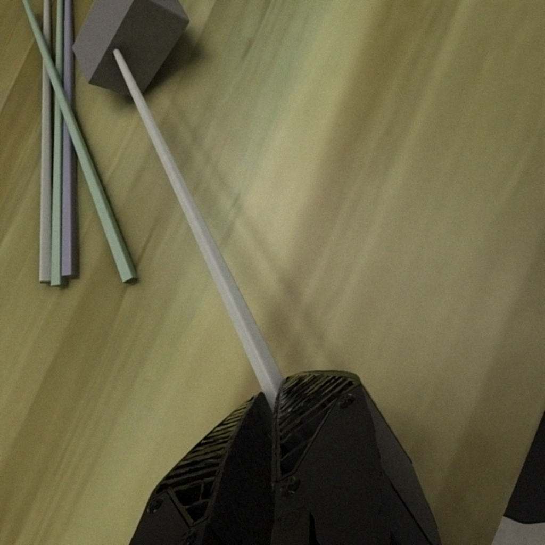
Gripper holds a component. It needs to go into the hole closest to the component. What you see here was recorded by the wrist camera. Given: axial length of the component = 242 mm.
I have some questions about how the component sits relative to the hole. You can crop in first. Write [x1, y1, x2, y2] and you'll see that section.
[60, 0, 160, 100]
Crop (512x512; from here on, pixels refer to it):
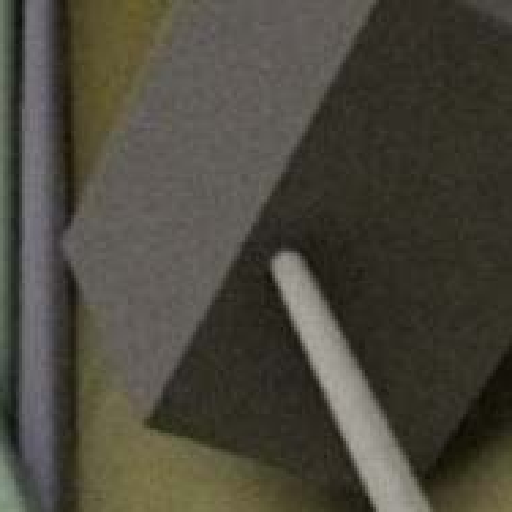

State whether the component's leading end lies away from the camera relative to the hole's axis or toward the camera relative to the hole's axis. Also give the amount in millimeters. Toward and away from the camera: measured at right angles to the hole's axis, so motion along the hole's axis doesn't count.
Toward, 3.2 mm

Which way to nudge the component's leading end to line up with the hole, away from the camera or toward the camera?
Away

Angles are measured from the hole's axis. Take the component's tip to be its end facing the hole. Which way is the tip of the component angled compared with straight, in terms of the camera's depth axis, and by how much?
Away from the camera, 10°

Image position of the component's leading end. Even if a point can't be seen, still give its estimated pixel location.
[287, 263]

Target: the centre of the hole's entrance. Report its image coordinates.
[291, 277]

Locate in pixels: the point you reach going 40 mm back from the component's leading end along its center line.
[387, 474]

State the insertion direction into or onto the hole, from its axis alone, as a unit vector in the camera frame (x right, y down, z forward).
[-0.44, -0.86, 0.26]

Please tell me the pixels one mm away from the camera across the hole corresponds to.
7.4

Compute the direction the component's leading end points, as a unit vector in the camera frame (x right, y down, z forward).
[-0.43, -0.80, 0.42]

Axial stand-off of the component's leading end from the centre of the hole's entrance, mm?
1.4 mm

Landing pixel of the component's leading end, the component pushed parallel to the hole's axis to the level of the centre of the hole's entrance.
[283, 254]

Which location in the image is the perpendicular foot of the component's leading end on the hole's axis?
[295, 285]
